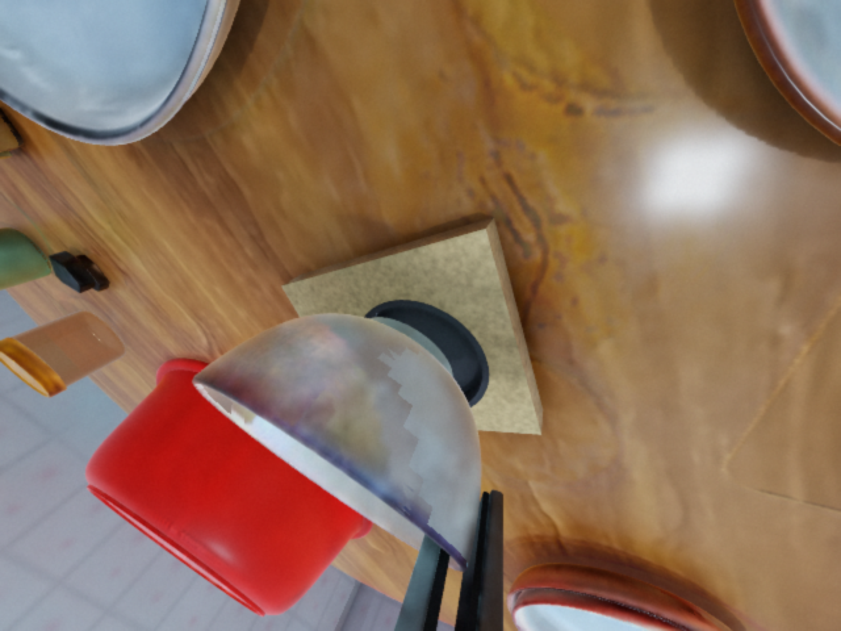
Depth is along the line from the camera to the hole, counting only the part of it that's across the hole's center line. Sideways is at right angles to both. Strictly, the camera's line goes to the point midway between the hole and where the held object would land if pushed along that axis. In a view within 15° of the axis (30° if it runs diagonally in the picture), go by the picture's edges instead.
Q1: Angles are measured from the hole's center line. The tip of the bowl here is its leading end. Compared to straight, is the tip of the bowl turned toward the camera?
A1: Yes
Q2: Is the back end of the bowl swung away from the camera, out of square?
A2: Yes
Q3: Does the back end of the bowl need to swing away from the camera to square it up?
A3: No
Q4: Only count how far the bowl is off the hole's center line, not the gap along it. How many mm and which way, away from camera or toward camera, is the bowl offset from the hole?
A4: 26.6 mm toward the camera.
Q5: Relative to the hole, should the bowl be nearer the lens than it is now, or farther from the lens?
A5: Farther
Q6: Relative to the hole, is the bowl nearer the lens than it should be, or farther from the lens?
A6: Nearer
